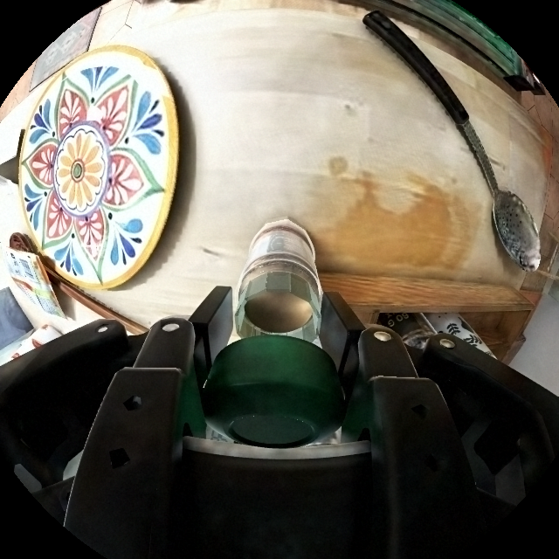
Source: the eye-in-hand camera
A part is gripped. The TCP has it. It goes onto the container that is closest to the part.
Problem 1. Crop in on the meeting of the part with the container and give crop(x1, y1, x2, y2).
crop(140, 270, 400, 530)
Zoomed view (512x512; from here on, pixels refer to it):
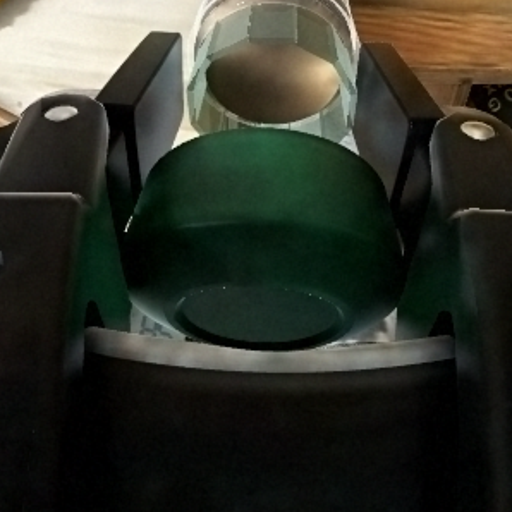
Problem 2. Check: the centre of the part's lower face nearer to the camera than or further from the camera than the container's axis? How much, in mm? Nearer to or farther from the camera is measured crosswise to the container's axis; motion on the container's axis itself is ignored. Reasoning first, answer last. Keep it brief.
Leading end at [264, 215], container at [271, 110]
Gap along the axis ≈ 24.3 mm
Pushed straight on, it lands at [269, 120]
Its miss has a component of 10.0 px further from the camera
Scale that way ≈ 3.79 px/mm
Offset = 10.0 / 3.79 = 2.6 mm
=> 2.6 mm further
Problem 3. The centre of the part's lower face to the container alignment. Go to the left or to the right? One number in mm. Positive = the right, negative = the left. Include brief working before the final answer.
Leading end at [264, 215], container at [271, 110]
Gap along the axis ≈ 24.3 mm
Pushed straight on, it lands at [269, 120]
Its miss has a component of 1.7 px to the left
Scale that way ≈ 4.97 px/mm
Offset = 1.7 / 4.97 = 0.3 mm
=> 0.3
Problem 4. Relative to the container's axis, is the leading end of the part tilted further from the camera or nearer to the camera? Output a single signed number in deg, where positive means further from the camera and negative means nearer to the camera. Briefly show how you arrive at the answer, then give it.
If it were straight, the part would be seen about 53° from end-on
It's seen about 53° from end-on
Its tail end leans 53 - 53 = 0°
=> 0
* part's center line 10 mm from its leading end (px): [261, 267]
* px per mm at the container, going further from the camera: 3.9
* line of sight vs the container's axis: 39 deg
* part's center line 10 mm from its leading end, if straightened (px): [261, 267]
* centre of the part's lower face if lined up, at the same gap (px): [267, 205]
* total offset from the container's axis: 2.7 mm
